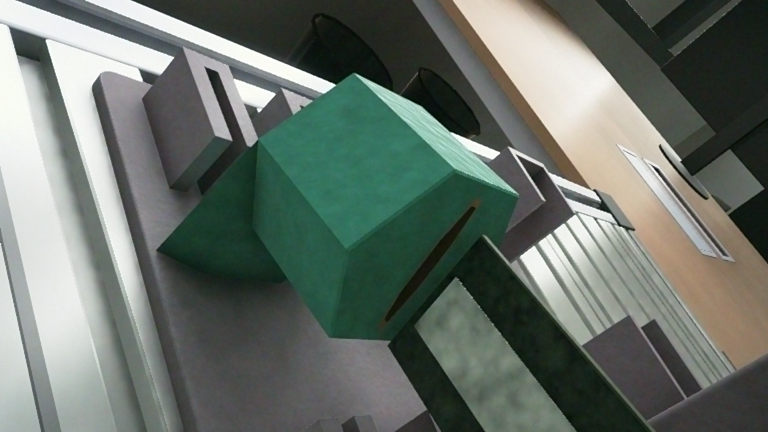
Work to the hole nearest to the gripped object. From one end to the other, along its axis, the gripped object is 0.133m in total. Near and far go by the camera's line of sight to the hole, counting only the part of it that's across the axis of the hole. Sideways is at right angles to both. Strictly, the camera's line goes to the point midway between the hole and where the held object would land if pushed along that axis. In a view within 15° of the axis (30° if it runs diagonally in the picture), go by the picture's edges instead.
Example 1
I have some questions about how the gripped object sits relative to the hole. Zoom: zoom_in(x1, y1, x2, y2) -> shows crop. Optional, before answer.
zoom_in(260, 62, 630, 432)
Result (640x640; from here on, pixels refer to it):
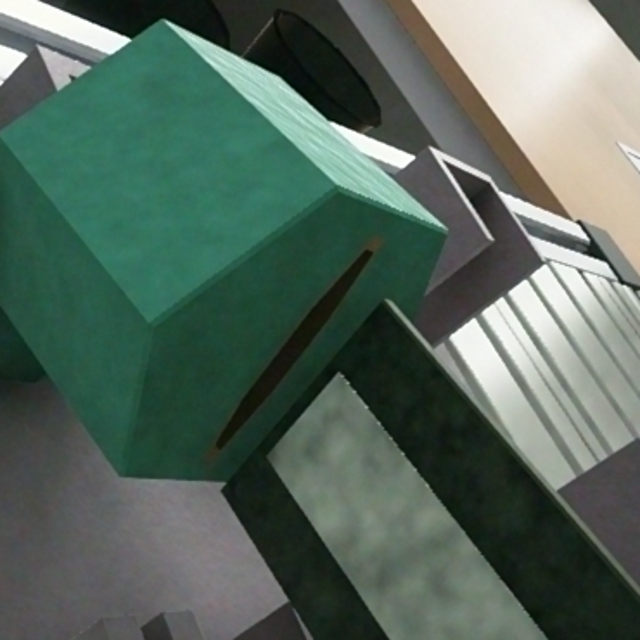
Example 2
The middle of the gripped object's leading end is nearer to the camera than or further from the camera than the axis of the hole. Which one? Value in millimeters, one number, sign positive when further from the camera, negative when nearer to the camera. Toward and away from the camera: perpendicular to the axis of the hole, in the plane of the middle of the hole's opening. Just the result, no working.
-1.6
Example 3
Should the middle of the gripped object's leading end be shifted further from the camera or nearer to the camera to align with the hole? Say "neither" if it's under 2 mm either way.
neither
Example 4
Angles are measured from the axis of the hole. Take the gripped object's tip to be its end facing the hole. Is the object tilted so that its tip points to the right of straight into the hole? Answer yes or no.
yes
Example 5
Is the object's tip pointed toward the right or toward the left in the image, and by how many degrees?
Toward the right, 4°
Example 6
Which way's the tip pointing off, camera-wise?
Away from the camera.
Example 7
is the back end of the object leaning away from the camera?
no
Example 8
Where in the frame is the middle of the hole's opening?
[289, 353]
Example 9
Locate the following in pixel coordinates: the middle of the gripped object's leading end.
[302, 398]
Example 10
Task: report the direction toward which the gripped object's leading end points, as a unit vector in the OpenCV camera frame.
[-0.46, -0.62, 0.63]
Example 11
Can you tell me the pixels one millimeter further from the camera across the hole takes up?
4.1
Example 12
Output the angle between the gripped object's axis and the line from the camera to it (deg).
59°
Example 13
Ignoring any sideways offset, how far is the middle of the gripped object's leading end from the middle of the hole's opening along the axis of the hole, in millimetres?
6.6 mm
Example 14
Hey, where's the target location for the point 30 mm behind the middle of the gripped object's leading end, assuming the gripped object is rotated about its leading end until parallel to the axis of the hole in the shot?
[473, 595]
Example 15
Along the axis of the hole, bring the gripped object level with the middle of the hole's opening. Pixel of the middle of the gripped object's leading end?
[270, 361]
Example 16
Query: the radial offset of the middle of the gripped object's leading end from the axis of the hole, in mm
2.9 mm
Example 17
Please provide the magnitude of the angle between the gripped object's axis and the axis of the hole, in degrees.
5°
